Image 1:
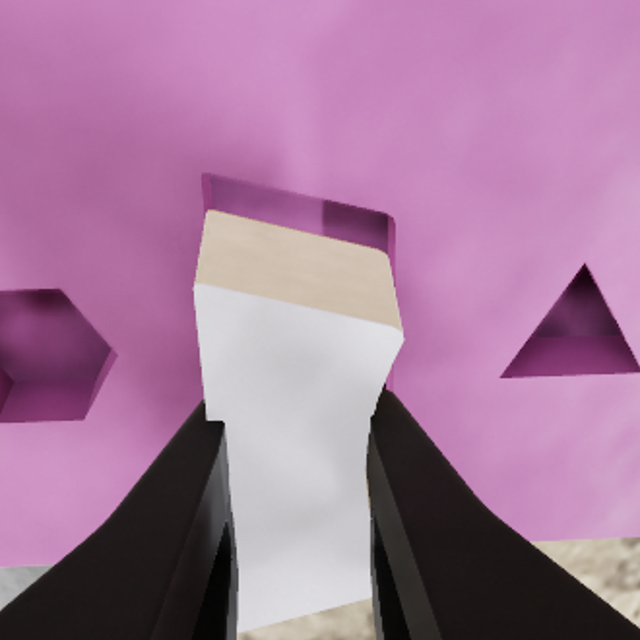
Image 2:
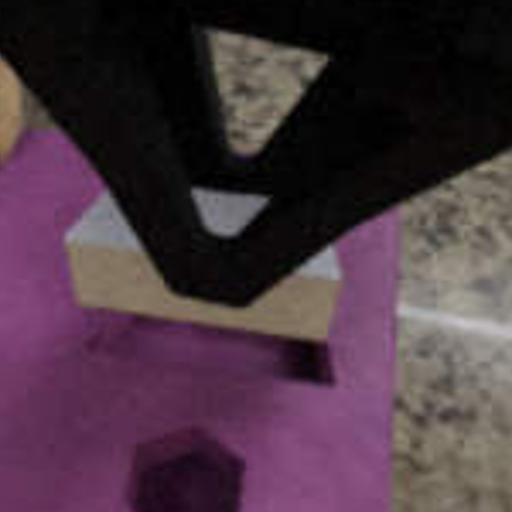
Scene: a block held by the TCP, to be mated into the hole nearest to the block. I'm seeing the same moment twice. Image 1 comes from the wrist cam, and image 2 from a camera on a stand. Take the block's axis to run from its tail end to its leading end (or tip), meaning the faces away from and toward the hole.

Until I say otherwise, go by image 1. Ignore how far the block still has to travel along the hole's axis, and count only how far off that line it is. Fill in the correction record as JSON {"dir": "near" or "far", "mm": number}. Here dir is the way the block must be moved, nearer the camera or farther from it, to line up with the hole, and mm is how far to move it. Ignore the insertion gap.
{"dir": "far", "mm": 2.1}
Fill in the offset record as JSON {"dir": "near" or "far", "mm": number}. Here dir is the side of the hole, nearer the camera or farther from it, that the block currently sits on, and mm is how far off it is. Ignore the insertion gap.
{"dir": "near", "mm": 2.1}
